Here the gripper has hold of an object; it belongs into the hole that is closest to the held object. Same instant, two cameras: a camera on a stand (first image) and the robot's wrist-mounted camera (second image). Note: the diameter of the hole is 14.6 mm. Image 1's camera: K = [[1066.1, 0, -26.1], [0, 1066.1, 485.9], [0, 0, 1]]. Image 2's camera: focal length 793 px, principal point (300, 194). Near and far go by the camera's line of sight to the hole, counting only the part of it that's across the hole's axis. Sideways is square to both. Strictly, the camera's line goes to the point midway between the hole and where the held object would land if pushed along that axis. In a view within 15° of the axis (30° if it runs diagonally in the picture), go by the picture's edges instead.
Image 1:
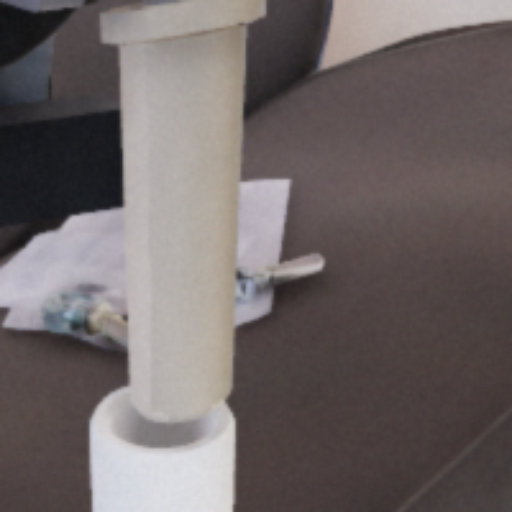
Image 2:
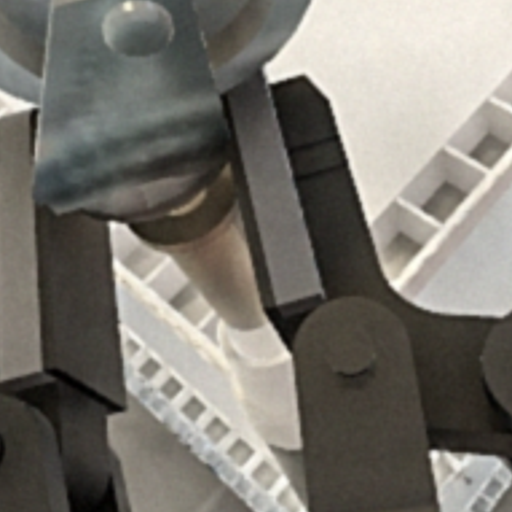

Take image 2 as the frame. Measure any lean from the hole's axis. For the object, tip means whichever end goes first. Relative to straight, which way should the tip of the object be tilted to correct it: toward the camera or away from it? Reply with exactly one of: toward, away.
toward

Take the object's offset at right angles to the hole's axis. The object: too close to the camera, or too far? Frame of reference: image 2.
Too far

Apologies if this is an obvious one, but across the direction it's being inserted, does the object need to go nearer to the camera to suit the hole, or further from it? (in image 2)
nearer

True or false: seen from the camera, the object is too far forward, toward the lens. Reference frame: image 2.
False
